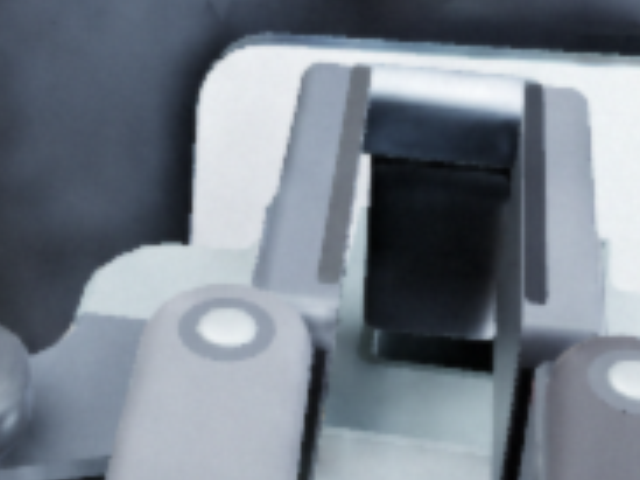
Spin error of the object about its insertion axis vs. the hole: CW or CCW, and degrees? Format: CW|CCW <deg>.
CCW 3
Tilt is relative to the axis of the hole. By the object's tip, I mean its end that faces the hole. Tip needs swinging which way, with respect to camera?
Away from the camera.
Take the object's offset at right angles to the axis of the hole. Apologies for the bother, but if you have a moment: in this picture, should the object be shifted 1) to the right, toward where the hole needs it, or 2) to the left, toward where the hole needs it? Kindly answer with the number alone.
1
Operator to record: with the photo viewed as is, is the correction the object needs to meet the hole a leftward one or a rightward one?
Rightward
